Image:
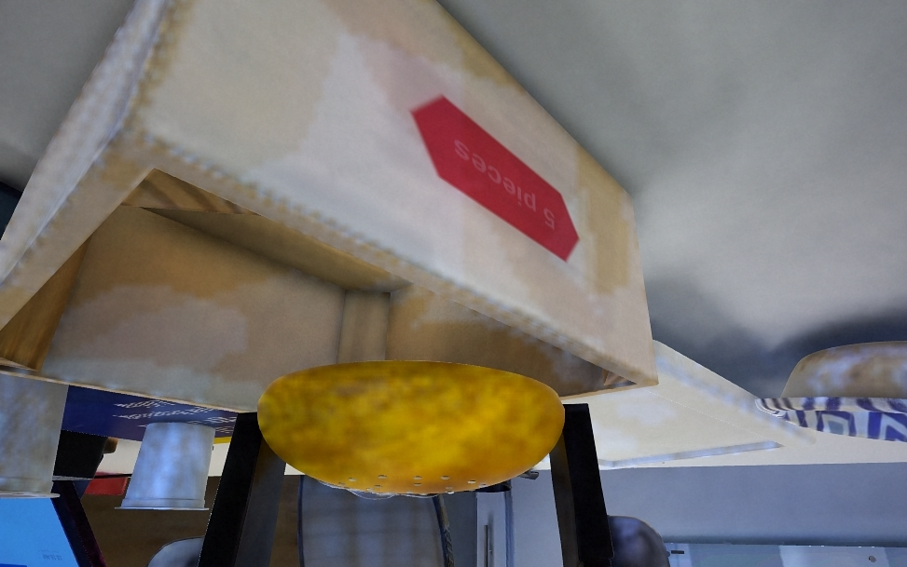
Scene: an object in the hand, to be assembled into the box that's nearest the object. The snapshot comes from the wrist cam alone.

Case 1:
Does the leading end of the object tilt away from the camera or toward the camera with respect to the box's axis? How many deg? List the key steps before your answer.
If it were straight, the object would be seen about 78° from end-on
It's seen about 77° from end-on
Its rear end leans 78 - 77 = 1° toward the camera, so its leading end points away from the camera
=> Away, 1 degree

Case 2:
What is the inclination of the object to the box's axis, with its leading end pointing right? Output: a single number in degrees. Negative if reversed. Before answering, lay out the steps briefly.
Leading end at [416, 400]
20 mm back along its center line: [412, 483]
If it were straight, that would be at [411, 483]
The difference has a component of 1.0 px right
At about 4.2 px/mm, that's 1.0 / 4.2 = 0.2 mm
Its rear end leans asin(0.2 / 20) = 1° that way, so its leading end points left
=> -1

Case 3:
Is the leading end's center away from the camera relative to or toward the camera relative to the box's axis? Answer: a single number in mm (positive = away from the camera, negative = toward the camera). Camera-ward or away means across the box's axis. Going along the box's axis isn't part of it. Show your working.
Leading end at [416, 400], box at [316, 373]
Gap along the axis ≈ 7.1 mm
Pushed straight in, it lands at [418, 373]
Its miss has a component of 8.0 px toward the camera
Scale that way ≈ 1.0 px/mm
Offset = 8.0 / 1.0 = 8.0 mm
=> -8.0

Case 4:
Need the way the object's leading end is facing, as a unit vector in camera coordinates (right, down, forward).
[0.00, -0.90, 0.44]

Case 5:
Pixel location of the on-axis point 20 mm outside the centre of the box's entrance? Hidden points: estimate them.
[304, 452]

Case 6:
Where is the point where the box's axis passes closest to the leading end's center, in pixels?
[312, 400]
